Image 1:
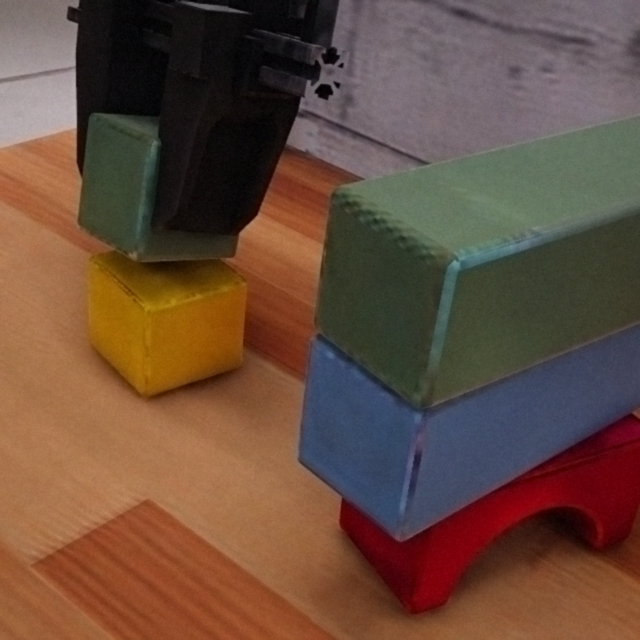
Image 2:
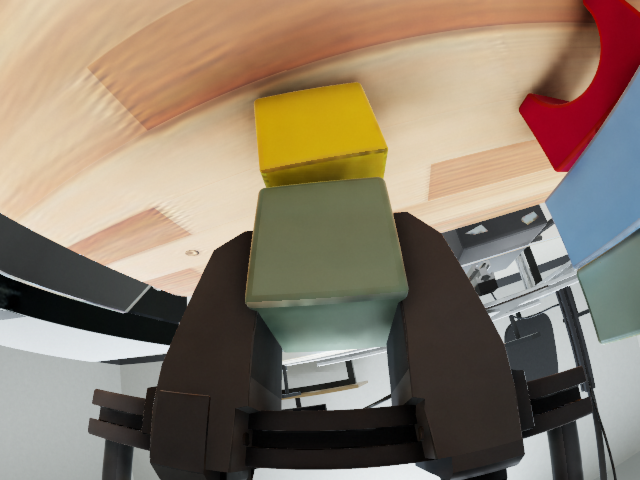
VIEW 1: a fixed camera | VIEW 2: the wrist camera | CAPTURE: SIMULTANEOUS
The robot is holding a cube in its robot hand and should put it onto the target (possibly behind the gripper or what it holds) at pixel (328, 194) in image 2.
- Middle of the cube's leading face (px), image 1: (156, 244)
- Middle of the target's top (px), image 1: (168, 267)
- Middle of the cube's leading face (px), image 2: (327, 221)
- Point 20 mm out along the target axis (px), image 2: (344, 266)
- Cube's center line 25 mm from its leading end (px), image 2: (330, 312)
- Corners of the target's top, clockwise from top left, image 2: (258, 171), (391, 148), (379, 212), (281, 230)
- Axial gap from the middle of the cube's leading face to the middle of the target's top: 6.3 mm
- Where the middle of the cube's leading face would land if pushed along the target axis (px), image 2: (322, 201)
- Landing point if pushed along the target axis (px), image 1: (155, 266)
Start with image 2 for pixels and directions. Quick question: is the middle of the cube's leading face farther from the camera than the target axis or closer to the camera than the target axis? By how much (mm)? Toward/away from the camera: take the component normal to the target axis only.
Farther, 2.5 mm
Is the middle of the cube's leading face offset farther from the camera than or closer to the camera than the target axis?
Farther
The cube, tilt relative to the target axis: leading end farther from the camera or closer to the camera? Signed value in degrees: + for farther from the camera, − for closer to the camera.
13
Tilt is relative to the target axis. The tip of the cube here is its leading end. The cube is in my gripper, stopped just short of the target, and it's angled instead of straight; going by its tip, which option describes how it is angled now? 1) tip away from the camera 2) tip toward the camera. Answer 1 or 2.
1
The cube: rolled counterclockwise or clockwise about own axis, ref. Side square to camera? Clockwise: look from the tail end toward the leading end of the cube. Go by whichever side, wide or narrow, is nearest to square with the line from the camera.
Counterclockwise
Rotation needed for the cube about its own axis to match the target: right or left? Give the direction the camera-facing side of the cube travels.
Right
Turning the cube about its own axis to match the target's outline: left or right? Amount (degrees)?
Right, 2 degrees
